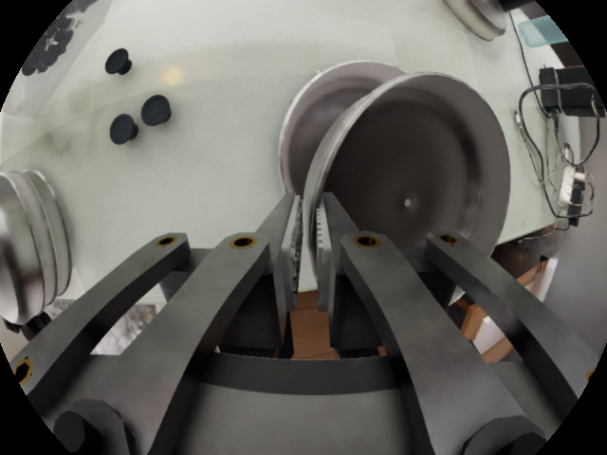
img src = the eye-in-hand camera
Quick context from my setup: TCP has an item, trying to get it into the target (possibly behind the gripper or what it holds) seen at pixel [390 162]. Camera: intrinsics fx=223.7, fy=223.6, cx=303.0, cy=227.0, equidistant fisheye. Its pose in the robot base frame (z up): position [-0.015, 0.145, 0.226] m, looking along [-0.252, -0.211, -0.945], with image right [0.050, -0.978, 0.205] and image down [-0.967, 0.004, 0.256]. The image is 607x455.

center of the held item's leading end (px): (406, 202)
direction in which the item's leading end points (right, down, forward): [-0.22, -0.36, 0.91]
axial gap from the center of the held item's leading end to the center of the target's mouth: 14.2 mm
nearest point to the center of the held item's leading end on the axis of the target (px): (401, 162)
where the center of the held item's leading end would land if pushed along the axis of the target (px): (394, 199)
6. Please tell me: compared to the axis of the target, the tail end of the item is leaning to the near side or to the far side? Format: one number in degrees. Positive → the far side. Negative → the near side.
2
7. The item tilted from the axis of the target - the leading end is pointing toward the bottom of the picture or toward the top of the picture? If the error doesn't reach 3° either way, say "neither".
up
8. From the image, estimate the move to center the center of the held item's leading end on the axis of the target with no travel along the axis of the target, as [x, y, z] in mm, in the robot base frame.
[26.4, 7.2, 0.0]
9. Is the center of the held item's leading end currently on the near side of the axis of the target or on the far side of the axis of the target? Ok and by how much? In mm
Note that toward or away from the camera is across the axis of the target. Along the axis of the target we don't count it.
7.7 mm to the far side
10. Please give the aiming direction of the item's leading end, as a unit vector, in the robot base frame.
[0.11, 0.02, -0.99]
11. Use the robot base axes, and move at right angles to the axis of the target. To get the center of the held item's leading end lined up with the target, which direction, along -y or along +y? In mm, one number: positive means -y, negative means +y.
-7.2
